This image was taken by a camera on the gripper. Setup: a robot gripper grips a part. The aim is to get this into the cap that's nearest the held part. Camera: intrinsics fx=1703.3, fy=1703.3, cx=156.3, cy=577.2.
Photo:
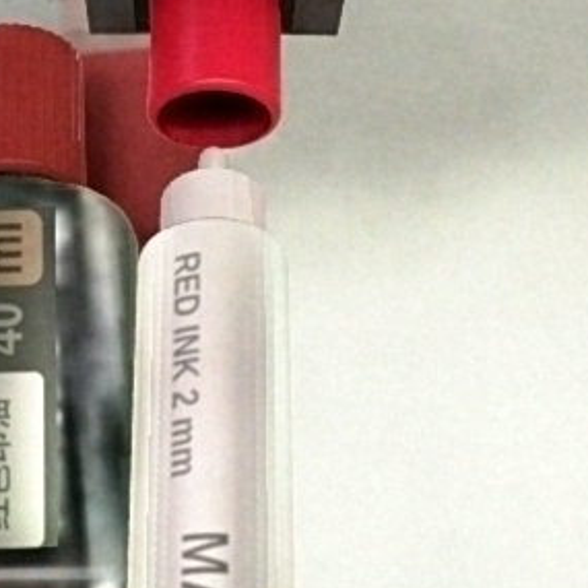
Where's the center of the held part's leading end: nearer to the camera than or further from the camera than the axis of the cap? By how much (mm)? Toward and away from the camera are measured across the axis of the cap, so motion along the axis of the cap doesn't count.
Nearer, 2.1 mm

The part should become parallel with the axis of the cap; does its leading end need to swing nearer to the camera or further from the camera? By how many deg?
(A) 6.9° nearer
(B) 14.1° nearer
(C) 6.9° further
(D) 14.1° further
B

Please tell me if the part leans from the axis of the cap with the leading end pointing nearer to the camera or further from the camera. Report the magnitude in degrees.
Further, 14.1°

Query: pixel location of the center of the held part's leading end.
(213, 151)

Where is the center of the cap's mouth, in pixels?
(214, 120)

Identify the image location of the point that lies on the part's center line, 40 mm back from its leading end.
(211, 488)

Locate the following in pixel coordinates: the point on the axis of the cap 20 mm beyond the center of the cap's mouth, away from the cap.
(211, 299)

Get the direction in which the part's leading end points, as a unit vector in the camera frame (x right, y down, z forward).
[0.02, -0.88, 0.47]

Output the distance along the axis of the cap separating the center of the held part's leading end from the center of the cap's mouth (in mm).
4.6 mm

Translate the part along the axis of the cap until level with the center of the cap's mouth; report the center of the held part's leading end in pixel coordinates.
(214, 109)

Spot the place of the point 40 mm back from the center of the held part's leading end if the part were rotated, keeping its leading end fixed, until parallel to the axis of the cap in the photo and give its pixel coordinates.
(206, 529)

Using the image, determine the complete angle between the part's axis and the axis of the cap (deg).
14.1°
